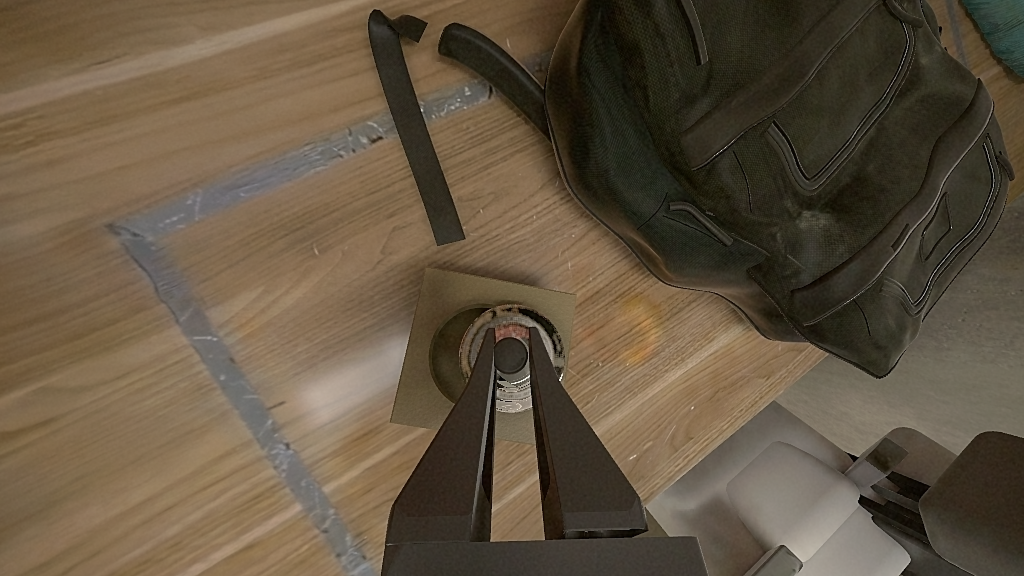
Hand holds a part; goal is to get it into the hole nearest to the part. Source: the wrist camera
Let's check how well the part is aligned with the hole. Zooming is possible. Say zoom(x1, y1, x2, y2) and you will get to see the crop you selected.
zoom(410, 190, 680, 460)
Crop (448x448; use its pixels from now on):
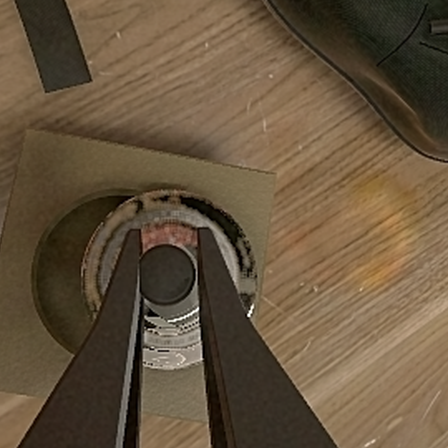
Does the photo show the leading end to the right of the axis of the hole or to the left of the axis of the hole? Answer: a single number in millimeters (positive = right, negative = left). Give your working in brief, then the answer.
Leading end at [169, 276], hole at [120, 274]
Gap along the axis ≈ 8.7 mm
Pushed straight in, it lands at [167, 277]
Its miss has a component of 47.3 px right
Scale that way ≈ 2.23 px/mm
Offset = 47.3 / 2.23 = 21.2 mm
=> 21.2
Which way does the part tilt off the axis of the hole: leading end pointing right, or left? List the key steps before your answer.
Leading end at [169, 276]
50 mm back along its center line: [167, 276]
If it were straight, that would be at [184, 274]
The difference has a component of 16.1 px left
At about 2.82 px/mm, that's 16.1 / 2.82 = 5.7 mm
Its rear end leans asin(5.7 / 50) = 7° that way, so its leading end points right
=> right
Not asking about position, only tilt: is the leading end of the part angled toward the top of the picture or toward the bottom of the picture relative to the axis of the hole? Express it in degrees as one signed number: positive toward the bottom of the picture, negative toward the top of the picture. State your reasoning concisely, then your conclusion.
Leading end at [169, 276]
50 mm back along its center line: [167, 276]
If it were straight, that would be at [184, 274]
The difference has a component of 2.2 px toward the bottom of the picture
At about 2.89 px/mm, that's 2.2 / 2.89 = 0.8 mm
Its rear end leans asin(0.8 / 50) = 1° that way, so its leading end points toward the top of the picture
=> -1
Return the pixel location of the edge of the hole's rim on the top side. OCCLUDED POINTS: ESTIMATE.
[121, 188]
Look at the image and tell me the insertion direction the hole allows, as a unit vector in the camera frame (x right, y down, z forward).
[-0.10, 0.21, 0.97]
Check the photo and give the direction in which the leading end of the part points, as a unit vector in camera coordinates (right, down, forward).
[0.01, 0.19, 0.98]
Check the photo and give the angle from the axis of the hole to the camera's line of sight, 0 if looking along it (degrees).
2°
